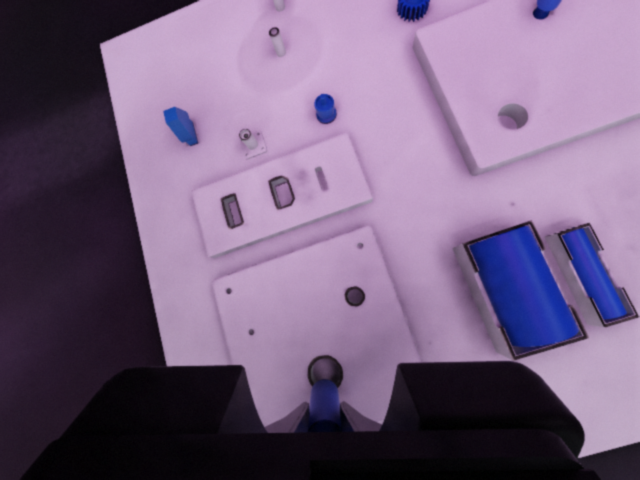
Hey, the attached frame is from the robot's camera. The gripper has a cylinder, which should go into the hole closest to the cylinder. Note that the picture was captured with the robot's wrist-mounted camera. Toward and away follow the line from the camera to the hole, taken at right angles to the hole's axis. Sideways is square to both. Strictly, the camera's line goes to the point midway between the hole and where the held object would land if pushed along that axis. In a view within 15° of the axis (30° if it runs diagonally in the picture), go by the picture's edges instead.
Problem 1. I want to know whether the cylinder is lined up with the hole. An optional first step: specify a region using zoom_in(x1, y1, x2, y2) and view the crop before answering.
zoom_in(270, 340, 390, 460)
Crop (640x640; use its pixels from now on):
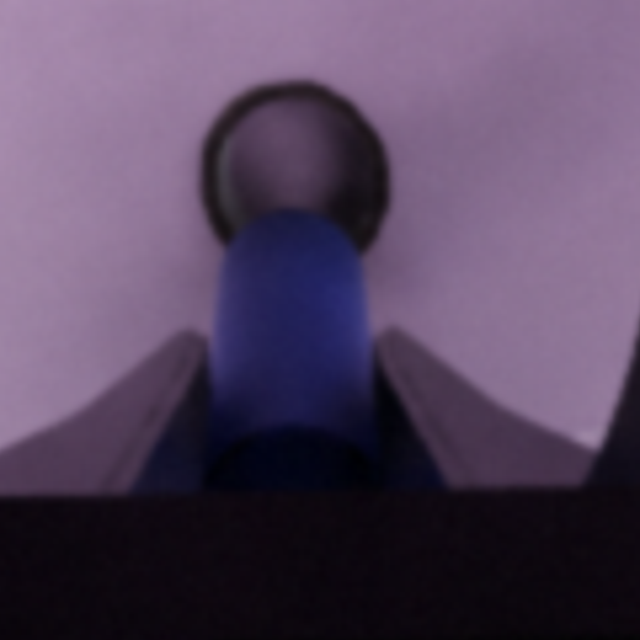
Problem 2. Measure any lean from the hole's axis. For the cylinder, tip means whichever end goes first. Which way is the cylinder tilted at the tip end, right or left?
Left
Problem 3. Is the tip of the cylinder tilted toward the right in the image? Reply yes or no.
no
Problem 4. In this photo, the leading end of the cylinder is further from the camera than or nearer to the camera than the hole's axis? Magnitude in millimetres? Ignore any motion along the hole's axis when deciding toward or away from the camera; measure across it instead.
further, 8 mm
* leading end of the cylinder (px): (291, 282)
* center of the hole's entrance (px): (295, 181)
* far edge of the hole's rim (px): (264, 258)
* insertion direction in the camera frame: [0.14, 0.16, 0.98]
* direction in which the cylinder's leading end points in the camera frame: [0.01, 0.10, 0.99]
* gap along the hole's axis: 5 mm
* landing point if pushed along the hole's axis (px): (296, 268)
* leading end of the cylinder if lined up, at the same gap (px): (289, 194)
